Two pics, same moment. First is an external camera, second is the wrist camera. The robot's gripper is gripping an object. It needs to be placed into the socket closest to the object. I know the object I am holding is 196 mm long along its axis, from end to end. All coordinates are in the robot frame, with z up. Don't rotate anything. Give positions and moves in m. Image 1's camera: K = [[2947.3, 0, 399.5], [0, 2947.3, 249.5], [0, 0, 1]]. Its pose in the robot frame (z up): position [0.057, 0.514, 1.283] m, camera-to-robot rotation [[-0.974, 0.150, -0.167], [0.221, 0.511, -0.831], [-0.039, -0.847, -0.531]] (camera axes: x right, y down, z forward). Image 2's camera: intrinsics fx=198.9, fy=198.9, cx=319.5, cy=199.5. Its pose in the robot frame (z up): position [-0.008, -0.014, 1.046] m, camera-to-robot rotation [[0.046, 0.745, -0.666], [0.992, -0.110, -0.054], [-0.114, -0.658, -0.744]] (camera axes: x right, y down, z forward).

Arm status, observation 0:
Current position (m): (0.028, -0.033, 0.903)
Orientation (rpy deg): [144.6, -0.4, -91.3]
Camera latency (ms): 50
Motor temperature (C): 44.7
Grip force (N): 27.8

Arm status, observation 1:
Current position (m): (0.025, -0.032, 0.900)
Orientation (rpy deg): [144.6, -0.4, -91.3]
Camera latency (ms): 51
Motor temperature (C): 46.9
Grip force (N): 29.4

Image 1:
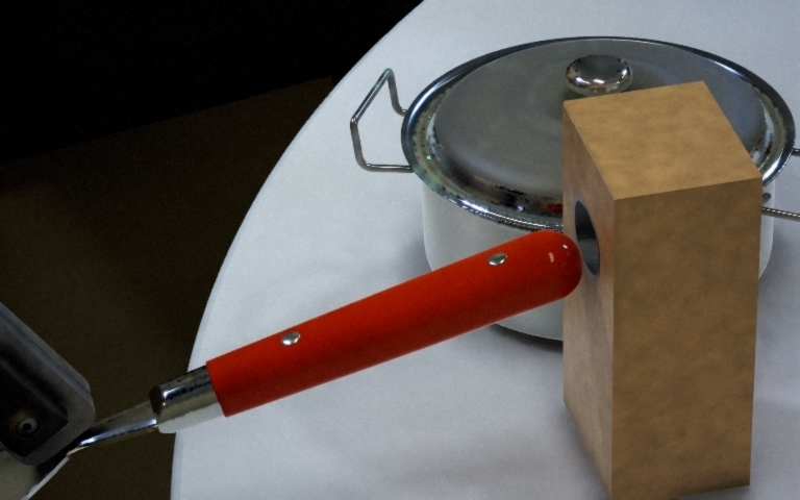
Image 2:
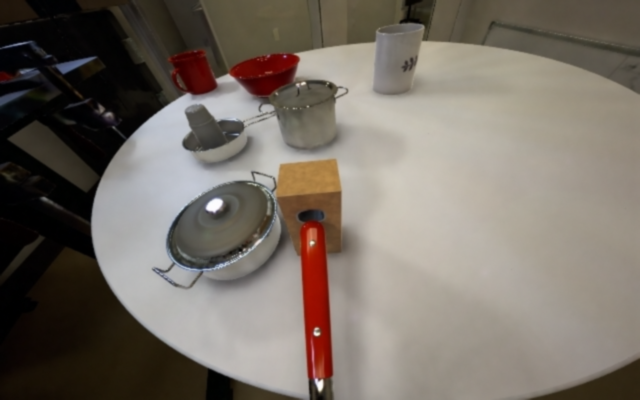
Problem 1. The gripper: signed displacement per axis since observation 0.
(-0.003, 0.001, -0.003)
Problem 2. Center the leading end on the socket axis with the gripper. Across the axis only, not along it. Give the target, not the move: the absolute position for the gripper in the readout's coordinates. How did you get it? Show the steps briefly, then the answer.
Now at (0.025, -0.032, 0.900)
Move by (0.000, 0.000, 0.004)
x: 0.025 + 0.000 = 0.025
y: -0.032 + 0.000 = -0.032
z: 0.900 + 0.004 = 0.904
=> (0.025, -0.032, 0.904)
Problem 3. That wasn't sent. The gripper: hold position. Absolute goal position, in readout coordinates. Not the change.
(0.025, -0.032, 0.900)
